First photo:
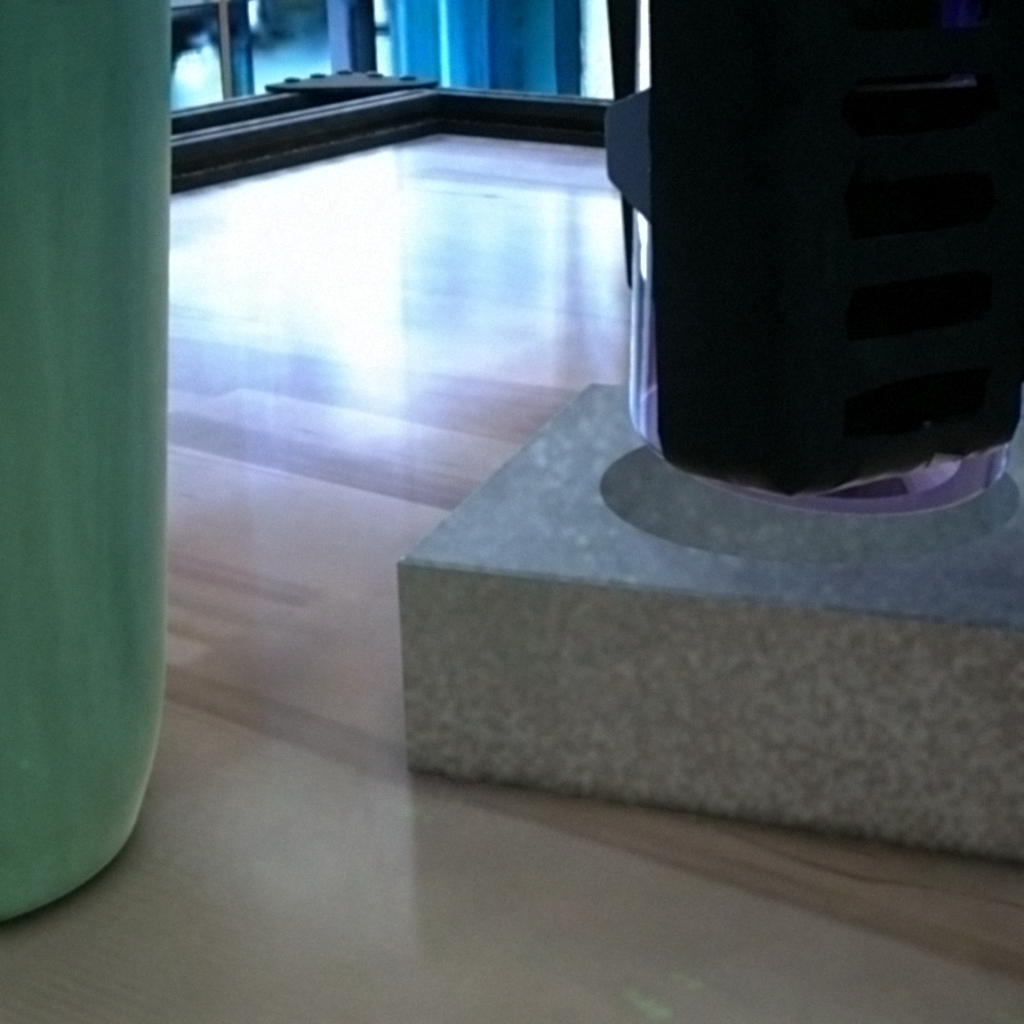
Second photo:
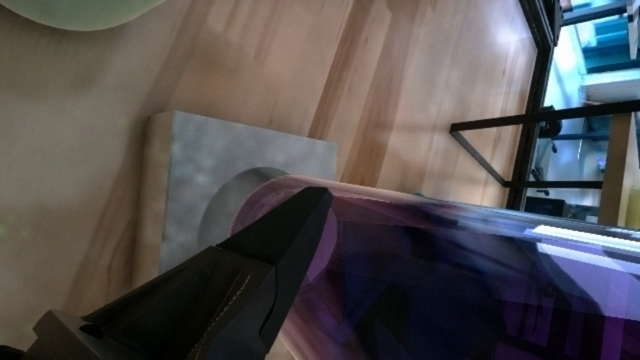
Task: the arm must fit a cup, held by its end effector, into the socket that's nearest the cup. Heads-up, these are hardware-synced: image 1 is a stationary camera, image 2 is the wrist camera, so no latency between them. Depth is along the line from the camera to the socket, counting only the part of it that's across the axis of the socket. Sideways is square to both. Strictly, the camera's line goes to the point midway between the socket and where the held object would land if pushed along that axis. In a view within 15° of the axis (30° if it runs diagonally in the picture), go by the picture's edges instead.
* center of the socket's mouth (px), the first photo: [806, 485]
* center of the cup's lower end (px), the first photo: [816, 435]
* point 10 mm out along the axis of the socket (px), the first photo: [808, 426]
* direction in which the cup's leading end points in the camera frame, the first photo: [-0.07, 0.89, 0.45]
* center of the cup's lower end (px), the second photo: [284, 234]
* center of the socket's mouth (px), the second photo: [263, 233]
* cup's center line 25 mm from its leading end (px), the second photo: [314, 252]
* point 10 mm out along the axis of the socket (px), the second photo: [274, 237]
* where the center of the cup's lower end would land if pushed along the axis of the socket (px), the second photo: [277, 232]
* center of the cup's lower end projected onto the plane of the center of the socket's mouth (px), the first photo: [815, 467]
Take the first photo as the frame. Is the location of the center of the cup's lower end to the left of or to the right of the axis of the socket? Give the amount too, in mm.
1 mm right
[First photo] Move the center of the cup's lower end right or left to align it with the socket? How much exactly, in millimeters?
1 mm left
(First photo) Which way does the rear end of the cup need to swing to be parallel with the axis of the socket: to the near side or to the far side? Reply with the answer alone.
far side
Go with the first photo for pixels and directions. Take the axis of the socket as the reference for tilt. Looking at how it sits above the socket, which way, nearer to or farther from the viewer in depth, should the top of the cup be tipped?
Away from the viewer
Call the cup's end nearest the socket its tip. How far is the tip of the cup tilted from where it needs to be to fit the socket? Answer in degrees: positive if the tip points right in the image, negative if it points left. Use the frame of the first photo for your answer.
-6°
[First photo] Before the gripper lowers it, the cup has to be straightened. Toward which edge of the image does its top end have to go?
Left
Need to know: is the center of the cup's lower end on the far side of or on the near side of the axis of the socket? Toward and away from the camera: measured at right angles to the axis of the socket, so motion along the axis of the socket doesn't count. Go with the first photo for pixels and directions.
far side
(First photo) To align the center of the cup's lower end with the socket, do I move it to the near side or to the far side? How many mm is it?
9 mm to the near side
